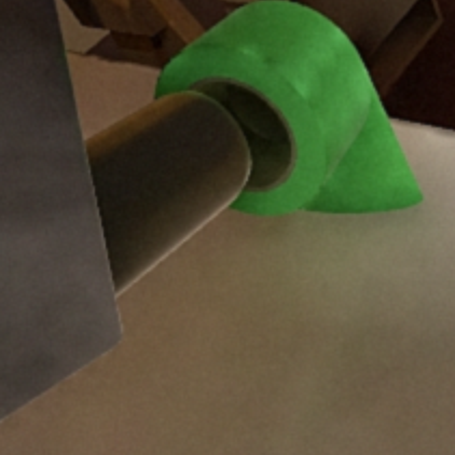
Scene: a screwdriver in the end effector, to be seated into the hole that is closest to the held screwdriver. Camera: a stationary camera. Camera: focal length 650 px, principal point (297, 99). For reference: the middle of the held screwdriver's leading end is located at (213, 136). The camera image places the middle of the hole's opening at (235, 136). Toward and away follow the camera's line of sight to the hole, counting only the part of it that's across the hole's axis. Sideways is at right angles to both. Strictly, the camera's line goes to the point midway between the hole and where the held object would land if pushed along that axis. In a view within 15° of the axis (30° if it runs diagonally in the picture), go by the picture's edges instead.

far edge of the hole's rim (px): (205, 165)
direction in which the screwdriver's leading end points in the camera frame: [0.57, -0.42, 0.71]
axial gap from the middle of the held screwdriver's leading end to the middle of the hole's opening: 3 mm
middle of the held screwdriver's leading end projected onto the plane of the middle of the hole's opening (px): (223, 126)
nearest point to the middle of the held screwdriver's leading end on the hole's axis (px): (226, 146)

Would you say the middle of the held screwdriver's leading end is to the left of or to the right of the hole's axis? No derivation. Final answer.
left

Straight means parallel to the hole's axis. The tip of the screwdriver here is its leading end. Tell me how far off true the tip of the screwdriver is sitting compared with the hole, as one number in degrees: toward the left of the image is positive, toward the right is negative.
-8.0°

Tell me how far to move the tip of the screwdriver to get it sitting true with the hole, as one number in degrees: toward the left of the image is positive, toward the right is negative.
8.0°
